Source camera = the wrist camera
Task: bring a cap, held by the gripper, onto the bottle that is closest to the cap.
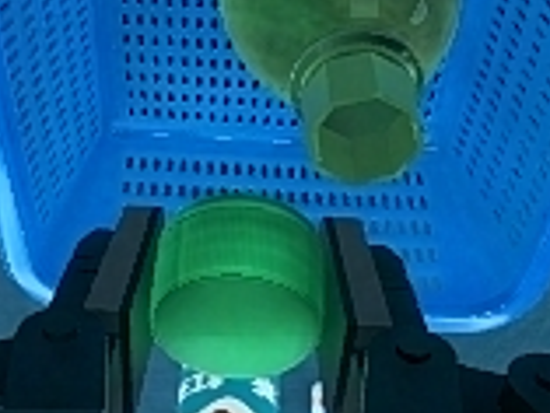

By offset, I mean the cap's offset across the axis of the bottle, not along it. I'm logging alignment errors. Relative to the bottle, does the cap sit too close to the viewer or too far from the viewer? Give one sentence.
It sits too far from the viewer.
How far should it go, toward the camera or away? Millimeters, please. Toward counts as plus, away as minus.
+5 mm
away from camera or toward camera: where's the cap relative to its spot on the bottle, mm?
away from camera, 5 mm
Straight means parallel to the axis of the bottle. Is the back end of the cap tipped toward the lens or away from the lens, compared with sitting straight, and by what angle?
Toward the lens, 4°
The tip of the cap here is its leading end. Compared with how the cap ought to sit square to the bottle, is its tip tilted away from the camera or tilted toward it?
Away from the camera
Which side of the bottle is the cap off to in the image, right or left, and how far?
Left, 25 mm
